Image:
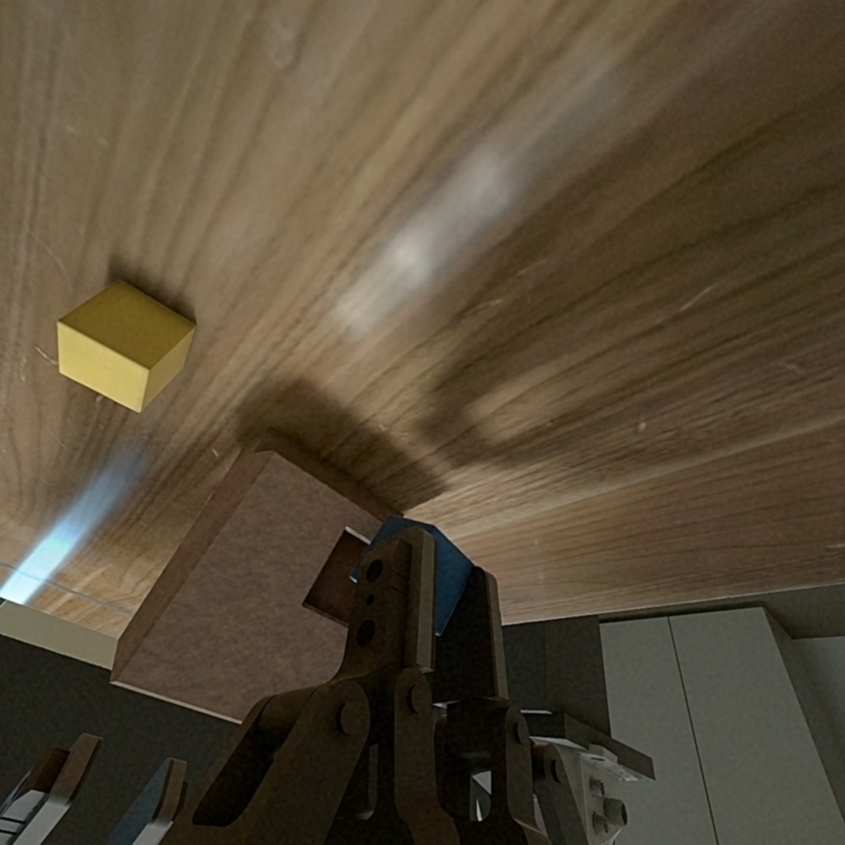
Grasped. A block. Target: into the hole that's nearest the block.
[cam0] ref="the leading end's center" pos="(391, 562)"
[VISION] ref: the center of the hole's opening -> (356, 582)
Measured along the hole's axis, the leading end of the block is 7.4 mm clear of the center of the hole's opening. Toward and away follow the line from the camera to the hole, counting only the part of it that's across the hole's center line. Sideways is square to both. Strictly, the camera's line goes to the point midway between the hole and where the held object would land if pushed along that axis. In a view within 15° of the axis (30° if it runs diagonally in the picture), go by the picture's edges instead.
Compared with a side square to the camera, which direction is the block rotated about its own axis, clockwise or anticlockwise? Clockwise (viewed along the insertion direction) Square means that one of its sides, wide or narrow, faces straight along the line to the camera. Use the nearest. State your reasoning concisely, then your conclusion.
Across its leading end, its midline runs from (371, 594) to (409, 532)
Square to the camera, that would run from (377, 597) to (404, 528)
So it's rolled about 14° clockwise
Answer: clockwise
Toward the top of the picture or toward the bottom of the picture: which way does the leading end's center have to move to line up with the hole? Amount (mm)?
11.1 mm down
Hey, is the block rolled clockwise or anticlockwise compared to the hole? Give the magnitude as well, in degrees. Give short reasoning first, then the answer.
Across its leading end, its midline runs from (371, 594) to (409, 532)
Matched to the hole, that would run from (374, 596) to (407, 530)
So it's rolled about 6° clockwise
Answer: 6° clockwise
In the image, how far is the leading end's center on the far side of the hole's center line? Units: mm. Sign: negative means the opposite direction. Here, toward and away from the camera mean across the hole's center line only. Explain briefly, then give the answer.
Leading end at (391, 562), hole at (356, 582)
Gap along the axis ≈ 7.4 mm
Pushed straight in, it lands at (382, 558)
Its miss has a component of 13.1 px further from the camera
Scale that way ≈ 2.36 px/mm
Offset = 13.1 / 2.36 = 5.6 mm
Answer: +5.6
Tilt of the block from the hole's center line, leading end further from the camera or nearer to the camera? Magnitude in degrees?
7° nearer
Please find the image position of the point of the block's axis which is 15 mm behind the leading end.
(417, 572)
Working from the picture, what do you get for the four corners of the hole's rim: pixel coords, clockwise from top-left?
(346, 525), (404, 561), (367, 637), (300, 605)
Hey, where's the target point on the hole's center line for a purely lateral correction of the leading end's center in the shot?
(365, 587)
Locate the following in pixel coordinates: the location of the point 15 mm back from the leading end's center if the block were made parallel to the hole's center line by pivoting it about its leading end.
(413, 570)
